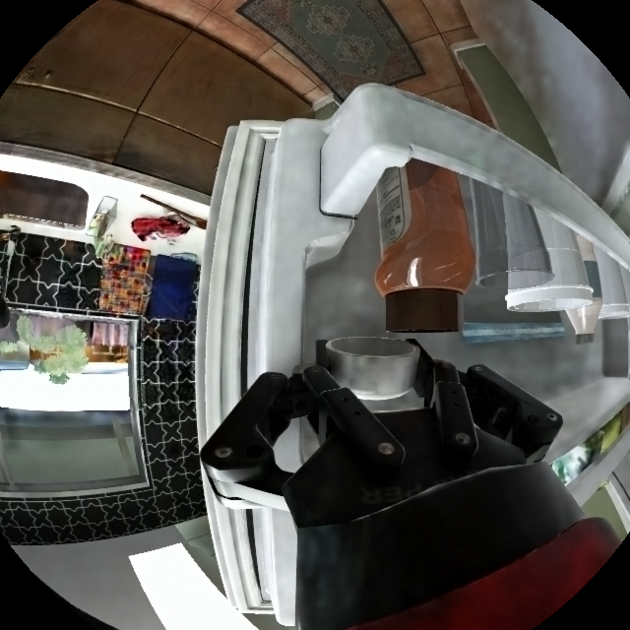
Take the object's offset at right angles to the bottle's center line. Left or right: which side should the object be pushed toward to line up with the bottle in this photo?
right

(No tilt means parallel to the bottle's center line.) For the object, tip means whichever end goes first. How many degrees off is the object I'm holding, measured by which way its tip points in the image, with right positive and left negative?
3°

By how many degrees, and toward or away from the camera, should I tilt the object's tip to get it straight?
11 degrees, away from the camera.

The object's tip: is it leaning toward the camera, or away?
toward
